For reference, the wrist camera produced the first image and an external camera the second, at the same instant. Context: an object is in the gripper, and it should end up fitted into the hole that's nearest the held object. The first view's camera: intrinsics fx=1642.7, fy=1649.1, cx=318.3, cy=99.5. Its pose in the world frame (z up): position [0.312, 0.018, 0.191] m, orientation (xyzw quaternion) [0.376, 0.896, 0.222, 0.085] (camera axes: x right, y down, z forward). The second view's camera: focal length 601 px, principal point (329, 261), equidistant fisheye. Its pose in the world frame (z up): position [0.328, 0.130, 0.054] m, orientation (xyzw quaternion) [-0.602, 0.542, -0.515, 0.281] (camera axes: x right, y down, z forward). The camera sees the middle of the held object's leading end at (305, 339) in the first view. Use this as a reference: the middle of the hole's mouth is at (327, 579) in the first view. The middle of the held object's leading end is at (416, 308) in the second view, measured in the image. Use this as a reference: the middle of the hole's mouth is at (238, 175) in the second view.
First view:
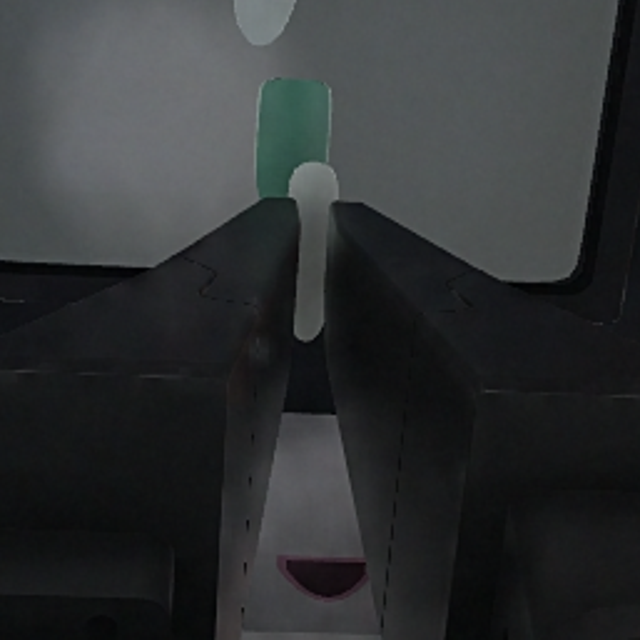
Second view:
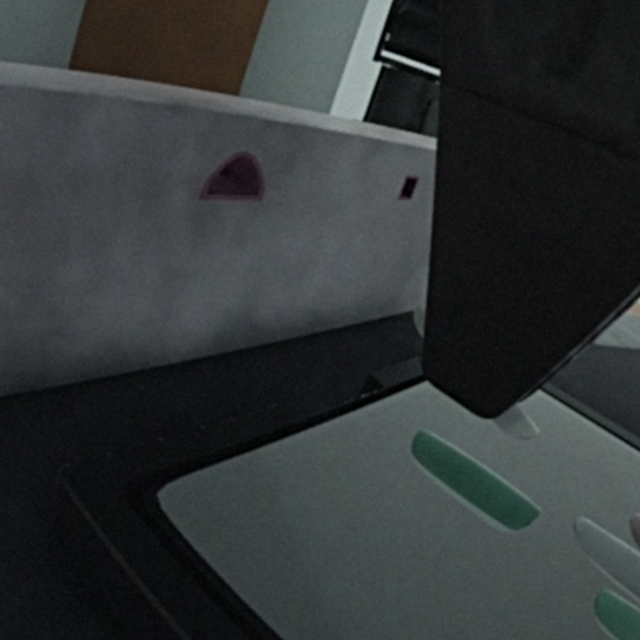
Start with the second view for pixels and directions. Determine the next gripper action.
Tilt the object's rear end 14.8° up in the image and 5.3° closer to the camera, pivoting on its leading end. Shift the object 3.2 mm up in the image and 6.0 mm closer to the camera. Then guide it straight in.
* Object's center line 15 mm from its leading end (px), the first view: (312, 219)
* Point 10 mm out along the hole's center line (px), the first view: (331, 518)
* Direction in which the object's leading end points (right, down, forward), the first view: [-0.05, 0.98, 0.20]
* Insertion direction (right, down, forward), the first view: [-0.06, 0.89, 0.46]
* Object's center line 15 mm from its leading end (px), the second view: (496, 394)
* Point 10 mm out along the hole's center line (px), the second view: (282, 200)
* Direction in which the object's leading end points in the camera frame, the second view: [-0.60, -0.67, 0.45]
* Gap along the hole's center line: 33.1 mm
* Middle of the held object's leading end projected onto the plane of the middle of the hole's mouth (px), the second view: (251, 206)
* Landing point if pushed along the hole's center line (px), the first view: (291, 550)
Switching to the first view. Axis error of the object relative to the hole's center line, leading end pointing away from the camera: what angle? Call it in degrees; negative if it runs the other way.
-15.7
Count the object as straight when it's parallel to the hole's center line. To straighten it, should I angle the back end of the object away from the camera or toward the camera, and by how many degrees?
Toward the camera, 15.7 degrees
